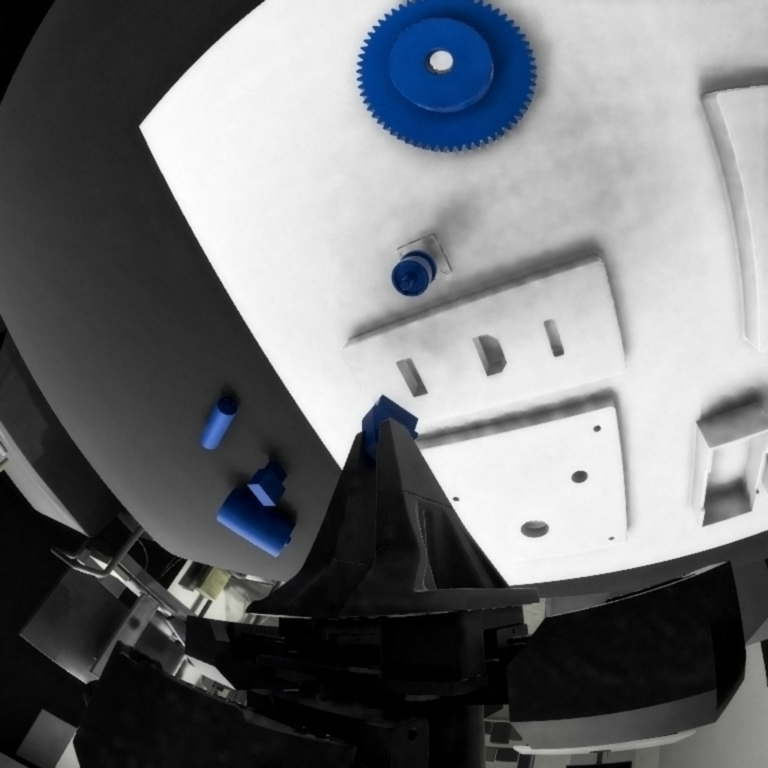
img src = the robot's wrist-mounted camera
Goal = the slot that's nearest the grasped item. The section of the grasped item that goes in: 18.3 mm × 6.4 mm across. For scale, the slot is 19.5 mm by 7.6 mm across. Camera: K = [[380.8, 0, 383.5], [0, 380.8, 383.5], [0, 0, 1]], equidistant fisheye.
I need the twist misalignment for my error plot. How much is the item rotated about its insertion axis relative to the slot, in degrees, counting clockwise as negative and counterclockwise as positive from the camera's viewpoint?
30°

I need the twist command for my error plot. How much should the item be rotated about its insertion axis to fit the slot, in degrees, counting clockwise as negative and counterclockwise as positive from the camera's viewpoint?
-30°

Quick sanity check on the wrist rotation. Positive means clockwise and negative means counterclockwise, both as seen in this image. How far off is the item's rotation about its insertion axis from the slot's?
-30°

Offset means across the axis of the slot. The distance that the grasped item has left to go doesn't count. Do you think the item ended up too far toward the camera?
No

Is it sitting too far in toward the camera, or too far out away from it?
Too far out away from it
